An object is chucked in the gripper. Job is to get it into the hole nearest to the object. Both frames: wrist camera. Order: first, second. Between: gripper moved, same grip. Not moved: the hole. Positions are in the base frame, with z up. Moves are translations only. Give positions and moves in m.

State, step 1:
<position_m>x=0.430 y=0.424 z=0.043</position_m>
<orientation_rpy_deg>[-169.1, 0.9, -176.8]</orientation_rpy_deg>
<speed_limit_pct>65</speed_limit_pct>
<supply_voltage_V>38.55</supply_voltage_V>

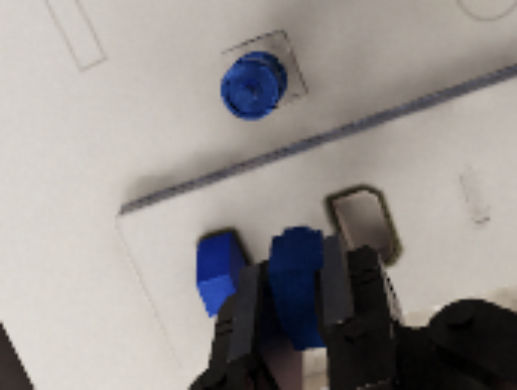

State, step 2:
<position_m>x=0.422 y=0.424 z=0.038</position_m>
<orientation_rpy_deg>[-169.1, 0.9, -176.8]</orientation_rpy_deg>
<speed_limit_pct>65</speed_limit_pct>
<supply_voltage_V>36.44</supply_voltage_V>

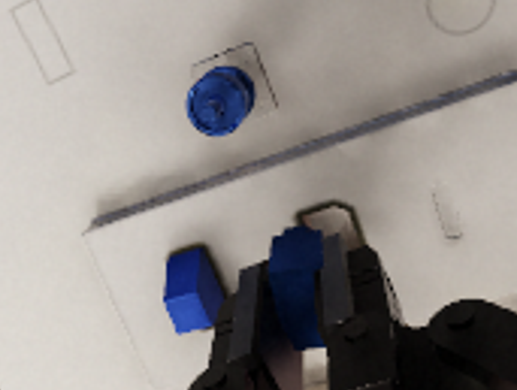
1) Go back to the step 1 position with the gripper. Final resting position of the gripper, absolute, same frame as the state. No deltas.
x=0.430 y=0.424 z=0.043
